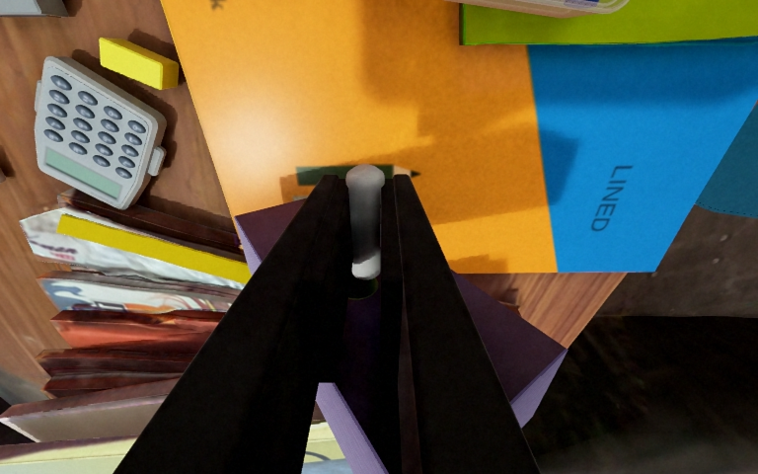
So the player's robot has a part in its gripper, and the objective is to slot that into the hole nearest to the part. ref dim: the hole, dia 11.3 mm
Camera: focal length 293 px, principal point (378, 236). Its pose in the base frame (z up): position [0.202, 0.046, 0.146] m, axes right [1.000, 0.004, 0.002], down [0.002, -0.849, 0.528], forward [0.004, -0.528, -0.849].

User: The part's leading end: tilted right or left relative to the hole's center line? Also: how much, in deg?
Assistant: 1° left
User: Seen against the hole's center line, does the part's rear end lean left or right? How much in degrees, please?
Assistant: 1° right
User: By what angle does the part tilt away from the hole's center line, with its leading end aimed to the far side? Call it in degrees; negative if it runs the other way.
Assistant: 2
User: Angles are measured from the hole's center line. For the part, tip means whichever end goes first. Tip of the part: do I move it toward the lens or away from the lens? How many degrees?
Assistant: Toward the lens, 2°
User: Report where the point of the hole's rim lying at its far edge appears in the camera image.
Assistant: (357, 272)
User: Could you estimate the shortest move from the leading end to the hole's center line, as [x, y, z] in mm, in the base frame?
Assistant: [-2.6, 0.0, 1.6]
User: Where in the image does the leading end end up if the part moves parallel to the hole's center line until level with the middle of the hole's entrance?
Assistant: (366, 281)
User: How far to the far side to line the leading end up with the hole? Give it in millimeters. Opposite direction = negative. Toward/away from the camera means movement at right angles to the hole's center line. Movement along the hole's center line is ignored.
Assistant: -1.4
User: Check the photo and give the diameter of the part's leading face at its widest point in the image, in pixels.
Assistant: 28
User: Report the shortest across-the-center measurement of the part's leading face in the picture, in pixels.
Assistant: 18
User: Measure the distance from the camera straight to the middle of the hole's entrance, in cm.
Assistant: 8.7 cm
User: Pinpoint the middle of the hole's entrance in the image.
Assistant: (357, 284)
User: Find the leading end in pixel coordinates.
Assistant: (366, 273)
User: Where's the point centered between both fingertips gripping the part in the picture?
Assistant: (366, 217)
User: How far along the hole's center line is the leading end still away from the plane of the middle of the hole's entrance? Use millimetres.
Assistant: 2.8 mm
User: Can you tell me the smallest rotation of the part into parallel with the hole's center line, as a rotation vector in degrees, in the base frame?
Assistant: [-1, 0, 1]
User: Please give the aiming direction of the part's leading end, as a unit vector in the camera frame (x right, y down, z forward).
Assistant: [-0.02, 0.84, 0.55]
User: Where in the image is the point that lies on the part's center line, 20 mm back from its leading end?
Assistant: (365, 213)
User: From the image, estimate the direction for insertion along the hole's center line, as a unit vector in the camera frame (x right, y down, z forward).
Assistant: [0.00, 0.85, 0.53]
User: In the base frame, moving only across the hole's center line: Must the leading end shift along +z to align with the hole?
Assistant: Yes
